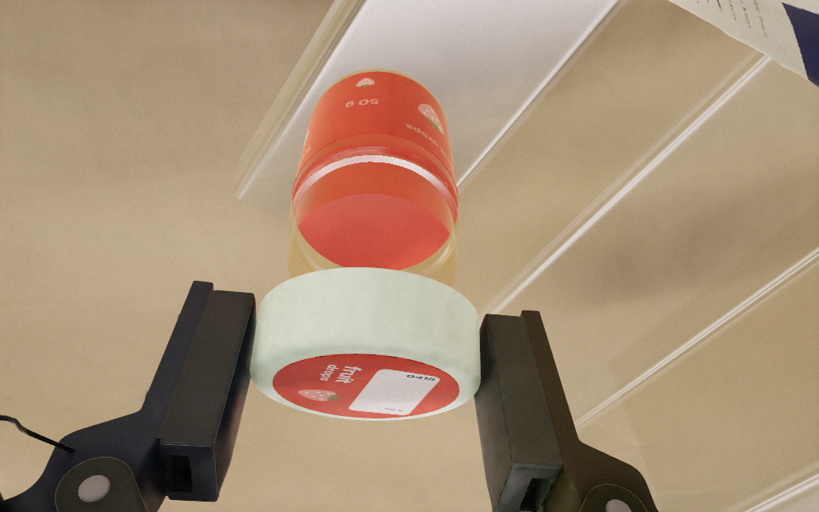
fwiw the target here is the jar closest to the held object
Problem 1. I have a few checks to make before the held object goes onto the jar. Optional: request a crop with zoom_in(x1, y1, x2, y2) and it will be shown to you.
zoom_in(160, 92, 580, 512)
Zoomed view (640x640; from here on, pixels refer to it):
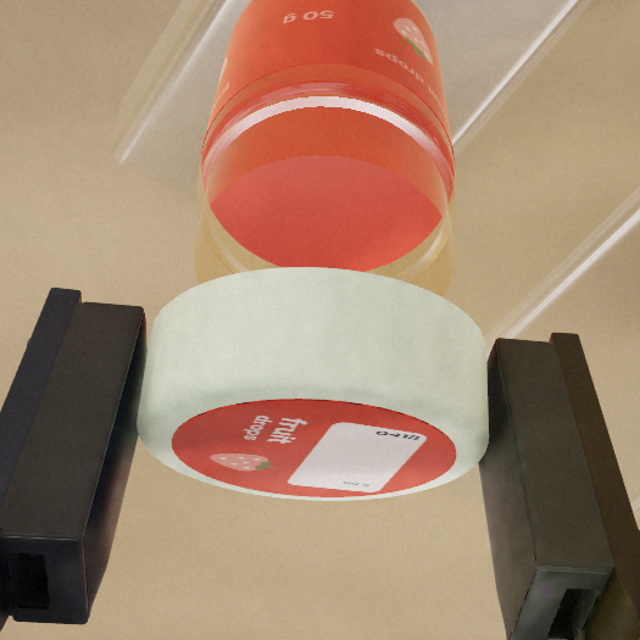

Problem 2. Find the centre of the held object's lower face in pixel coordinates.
(319, 350)

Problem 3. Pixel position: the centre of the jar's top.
(324, 266)

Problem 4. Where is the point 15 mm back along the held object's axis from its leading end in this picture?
(314, 436)

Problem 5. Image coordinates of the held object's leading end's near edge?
(325, 266)

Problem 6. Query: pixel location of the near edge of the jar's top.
(331, 154)

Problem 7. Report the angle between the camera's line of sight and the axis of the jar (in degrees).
39 deg

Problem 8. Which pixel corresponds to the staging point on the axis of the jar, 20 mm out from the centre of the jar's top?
(319, 342)

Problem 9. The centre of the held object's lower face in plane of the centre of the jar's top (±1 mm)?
no

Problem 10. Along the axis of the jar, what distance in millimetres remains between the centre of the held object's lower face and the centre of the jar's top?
19.4 mm

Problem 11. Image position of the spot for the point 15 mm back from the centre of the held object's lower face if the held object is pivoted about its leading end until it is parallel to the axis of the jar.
(315, 418)

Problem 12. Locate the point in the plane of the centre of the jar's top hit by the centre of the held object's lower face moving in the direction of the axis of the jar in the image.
(324, 276)

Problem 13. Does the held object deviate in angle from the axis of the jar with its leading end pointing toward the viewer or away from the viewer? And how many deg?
toward, 20 deg

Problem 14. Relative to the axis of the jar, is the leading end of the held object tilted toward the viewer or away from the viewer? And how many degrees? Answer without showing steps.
toward, 20 deg

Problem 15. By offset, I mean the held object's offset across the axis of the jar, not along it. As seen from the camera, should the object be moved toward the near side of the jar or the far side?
near

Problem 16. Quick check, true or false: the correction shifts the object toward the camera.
True
